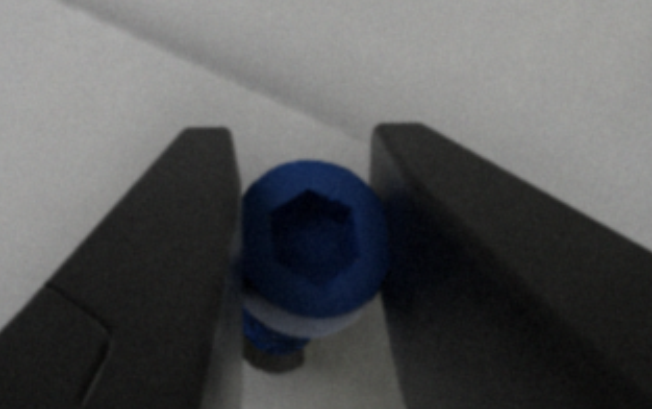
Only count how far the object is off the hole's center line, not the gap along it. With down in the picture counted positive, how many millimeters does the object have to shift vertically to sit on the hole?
0.7 mm
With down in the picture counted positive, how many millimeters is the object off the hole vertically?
-0.7 mm
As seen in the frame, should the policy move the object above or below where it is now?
Below
